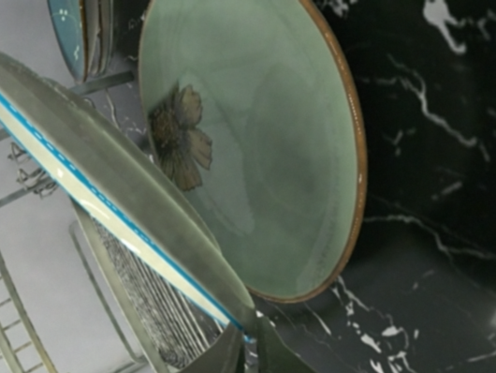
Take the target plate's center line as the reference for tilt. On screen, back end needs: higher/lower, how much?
Higher, 25.2°
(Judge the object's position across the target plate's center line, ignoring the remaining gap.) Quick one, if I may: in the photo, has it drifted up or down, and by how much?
Down, 3.2 mm
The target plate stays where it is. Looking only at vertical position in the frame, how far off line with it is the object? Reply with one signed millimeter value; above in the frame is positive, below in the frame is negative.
-3.2 mm
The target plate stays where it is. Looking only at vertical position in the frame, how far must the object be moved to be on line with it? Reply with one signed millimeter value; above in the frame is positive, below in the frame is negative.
+3.2 mm
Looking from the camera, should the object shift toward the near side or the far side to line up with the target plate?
Near side
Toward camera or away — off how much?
8.0 mm away from the camera.
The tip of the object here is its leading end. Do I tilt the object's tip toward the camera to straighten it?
No.
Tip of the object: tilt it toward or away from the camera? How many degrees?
Away, 2.6°
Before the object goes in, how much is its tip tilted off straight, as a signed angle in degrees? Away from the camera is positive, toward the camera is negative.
-2.6°
